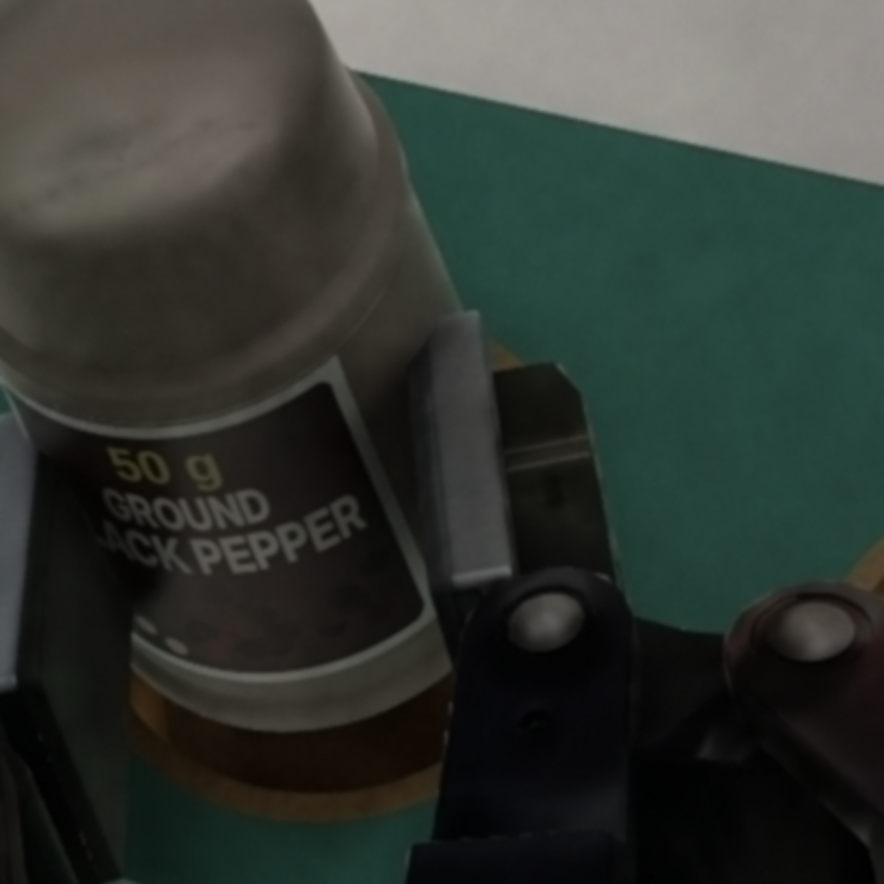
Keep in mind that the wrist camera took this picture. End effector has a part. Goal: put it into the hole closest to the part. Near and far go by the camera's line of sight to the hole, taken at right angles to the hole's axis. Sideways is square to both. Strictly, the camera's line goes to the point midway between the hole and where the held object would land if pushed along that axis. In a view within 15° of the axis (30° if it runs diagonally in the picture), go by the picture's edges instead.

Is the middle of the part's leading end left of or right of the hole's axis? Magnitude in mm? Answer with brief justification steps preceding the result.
Leading end at (312, 518), hole at (328, 543)
Gap along the axis ≈ 6.9 mm
Pushed straight in, it lands at (323, 545)
Its miss has a component of 5.7 px left
Scale that way ≈ 10.13 px/mm
Offset = 5.7 / 10.13 = 0.6 mm
Answer: 0.6 mm left
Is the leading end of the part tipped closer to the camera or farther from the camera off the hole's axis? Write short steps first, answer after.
If it were straight, the part would be seen about 24° from end-on
It's seen about 32° from end-on
Its back end leans 32 - 24 = 8° farther from the camera, so its leading end points closer to the camera
Answer: Closer
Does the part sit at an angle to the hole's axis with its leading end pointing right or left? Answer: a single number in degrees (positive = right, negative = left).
1
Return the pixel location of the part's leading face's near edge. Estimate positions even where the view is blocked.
(389, 714)
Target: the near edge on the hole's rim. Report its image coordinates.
(420, 772)
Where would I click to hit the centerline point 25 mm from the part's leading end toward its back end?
(253, 378)
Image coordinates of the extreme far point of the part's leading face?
(245, 347)
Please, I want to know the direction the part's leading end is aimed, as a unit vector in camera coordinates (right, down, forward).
[0.18, 0.66, 0.73]
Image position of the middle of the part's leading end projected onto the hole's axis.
(318, 517)
